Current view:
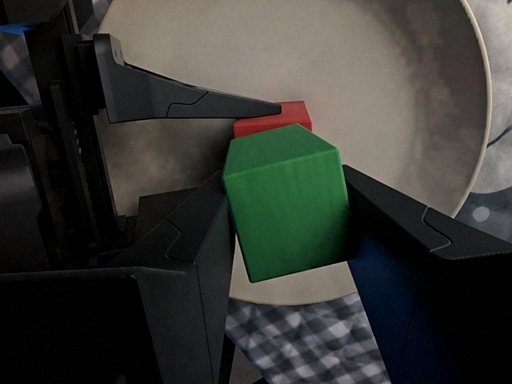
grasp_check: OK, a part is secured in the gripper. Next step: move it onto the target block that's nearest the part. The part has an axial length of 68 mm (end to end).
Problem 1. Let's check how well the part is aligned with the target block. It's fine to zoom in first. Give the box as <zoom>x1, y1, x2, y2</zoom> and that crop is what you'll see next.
<zoom>130, 80, 400, 350</zoom>
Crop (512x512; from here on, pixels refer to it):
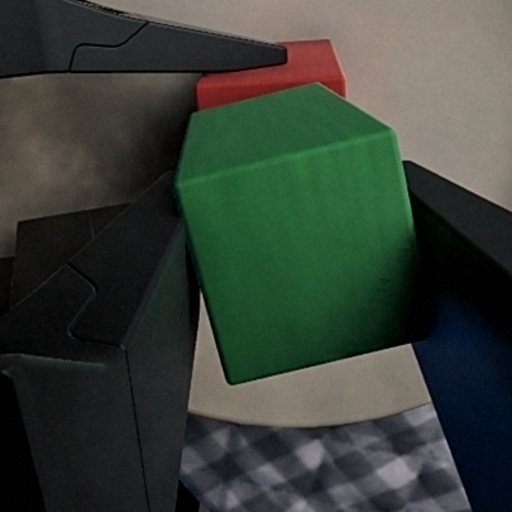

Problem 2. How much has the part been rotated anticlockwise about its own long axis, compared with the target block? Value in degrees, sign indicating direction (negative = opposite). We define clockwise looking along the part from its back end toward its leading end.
10

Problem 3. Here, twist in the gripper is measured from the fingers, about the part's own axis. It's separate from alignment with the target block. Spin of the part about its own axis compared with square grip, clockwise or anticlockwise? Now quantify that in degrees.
11° anticlockwise

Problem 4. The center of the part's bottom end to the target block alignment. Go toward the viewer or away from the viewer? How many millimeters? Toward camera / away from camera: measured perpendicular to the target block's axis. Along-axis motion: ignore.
1 mm toward

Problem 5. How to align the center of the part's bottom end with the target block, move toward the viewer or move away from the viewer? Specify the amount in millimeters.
1 mm toward

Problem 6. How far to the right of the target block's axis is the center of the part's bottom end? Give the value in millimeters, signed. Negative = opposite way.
-1

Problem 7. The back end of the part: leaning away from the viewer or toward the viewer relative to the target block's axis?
Toward

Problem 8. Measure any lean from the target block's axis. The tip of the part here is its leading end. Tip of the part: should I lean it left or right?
Right.

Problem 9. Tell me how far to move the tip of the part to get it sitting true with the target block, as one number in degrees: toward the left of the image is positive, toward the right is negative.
-6°

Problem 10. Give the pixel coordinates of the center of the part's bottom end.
[269, 162]

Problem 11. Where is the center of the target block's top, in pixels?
[272, 154]

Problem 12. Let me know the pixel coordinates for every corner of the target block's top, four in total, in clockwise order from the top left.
[192, 84], [346, 75], [349, 221], [205, 226]

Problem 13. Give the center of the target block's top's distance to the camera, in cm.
16.2 cm

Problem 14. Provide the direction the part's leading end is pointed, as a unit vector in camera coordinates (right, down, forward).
[-0.03, -0.25, 0.97]

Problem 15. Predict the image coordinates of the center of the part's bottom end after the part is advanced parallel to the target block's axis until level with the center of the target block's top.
[270, 157]
